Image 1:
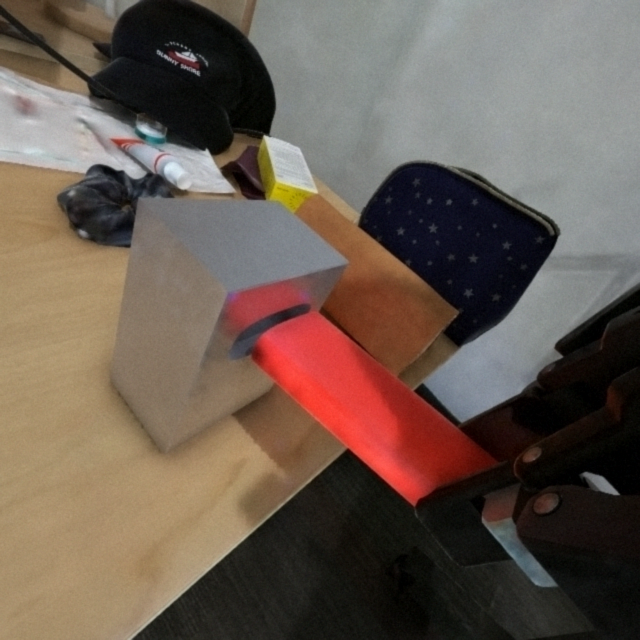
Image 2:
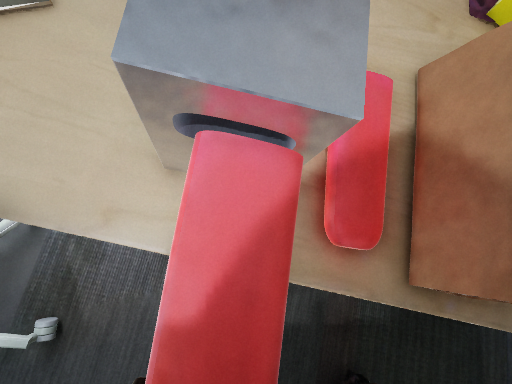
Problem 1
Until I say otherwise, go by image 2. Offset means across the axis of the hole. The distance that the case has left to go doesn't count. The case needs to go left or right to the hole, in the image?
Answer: Left
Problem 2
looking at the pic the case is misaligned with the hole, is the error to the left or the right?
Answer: to the right
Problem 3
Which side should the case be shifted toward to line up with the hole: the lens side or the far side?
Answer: the lens side
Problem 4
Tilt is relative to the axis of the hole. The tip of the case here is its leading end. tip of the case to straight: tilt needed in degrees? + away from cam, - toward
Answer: -7°
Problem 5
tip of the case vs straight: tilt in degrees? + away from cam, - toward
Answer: +7°
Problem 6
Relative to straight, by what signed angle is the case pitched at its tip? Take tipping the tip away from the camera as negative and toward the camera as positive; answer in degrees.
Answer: -7°
